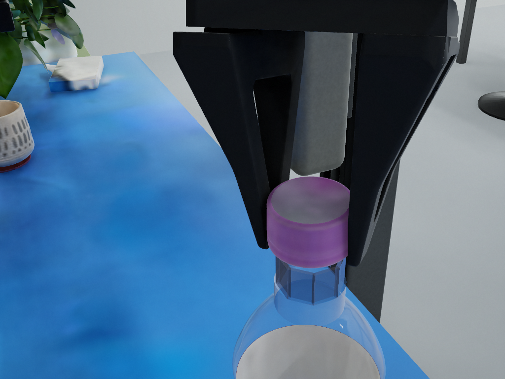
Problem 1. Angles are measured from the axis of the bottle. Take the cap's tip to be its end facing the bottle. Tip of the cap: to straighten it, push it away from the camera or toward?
Toward

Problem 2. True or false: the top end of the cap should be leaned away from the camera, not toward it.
True

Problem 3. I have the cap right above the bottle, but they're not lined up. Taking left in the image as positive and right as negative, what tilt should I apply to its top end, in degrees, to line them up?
-2°

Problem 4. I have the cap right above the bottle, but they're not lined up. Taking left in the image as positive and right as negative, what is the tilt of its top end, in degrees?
2°

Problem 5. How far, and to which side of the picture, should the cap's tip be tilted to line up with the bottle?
2° to the left
